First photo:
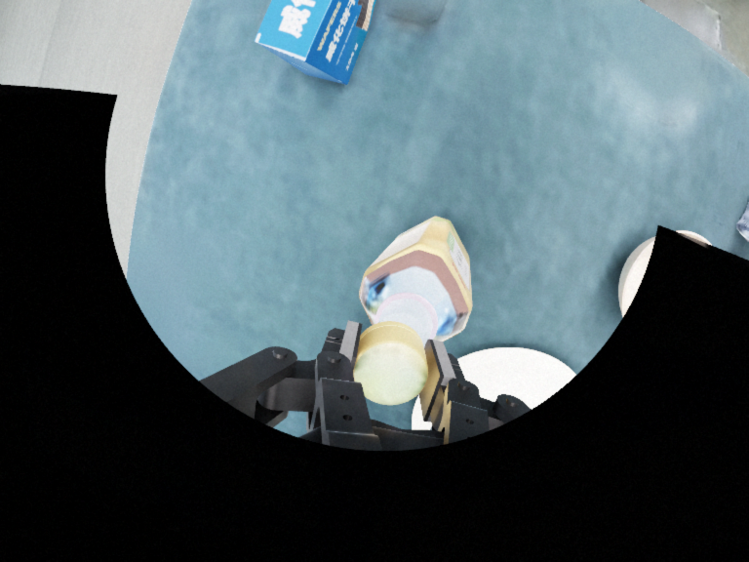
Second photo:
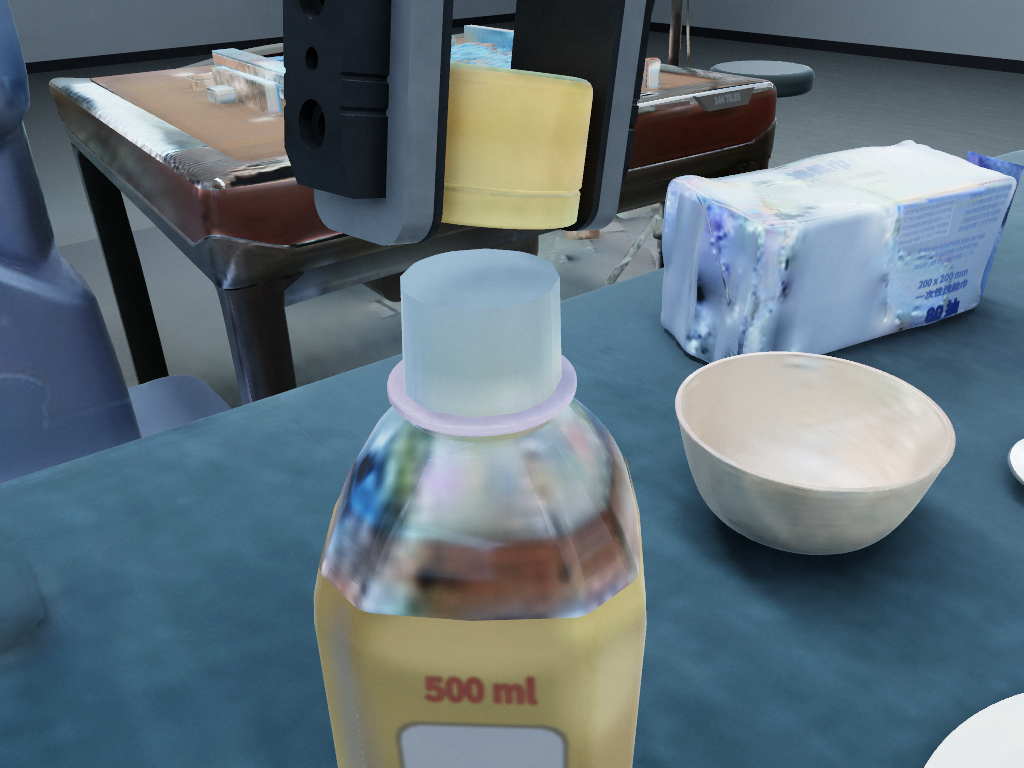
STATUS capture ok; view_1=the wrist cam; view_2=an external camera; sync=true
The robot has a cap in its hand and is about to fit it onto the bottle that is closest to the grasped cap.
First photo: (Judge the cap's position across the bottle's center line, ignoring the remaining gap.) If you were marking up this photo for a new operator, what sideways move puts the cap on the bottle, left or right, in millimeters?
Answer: Right, 2.1 mm
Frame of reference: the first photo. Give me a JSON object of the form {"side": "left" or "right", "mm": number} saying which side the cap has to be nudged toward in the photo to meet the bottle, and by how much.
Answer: {"side": "right", "mm": 2.1}
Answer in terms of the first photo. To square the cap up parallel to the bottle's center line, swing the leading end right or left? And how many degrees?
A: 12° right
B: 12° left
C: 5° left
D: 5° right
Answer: A
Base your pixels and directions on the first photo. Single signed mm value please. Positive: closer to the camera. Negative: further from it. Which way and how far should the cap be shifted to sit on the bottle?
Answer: 2.8
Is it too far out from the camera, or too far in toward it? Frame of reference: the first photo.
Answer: Too far out from the camera, 2.8 mm.
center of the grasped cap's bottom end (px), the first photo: x=389, y=352
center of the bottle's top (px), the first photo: x=400, y=338
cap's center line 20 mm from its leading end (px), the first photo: x=390, y=374
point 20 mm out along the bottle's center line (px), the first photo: x=392, y=356
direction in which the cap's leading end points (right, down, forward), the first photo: [0.02, -0.29, 0.96]
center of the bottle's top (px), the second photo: x=479, y=276
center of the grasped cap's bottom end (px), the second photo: x=475, y=210
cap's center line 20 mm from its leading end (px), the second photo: x=487, y=76
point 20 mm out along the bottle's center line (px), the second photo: x=474, y=157
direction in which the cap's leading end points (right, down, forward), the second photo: [-0.10, 0.94, 0.33]
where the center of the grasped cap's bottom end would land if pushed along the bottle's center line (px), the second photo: x=478, y=284
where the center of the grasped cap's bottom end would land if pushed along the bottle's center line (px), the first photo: x=394, y=341
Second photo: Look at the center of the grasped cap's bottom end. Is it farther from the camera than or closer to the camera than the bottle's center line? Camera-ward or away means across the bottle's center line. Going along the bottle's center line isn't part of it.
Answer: closer
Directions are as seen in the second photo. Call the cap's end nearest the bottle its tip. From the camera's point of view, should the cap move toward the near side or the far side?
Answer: Toward the far side.
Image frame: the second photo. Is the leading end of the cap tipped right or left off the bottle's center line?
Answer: left
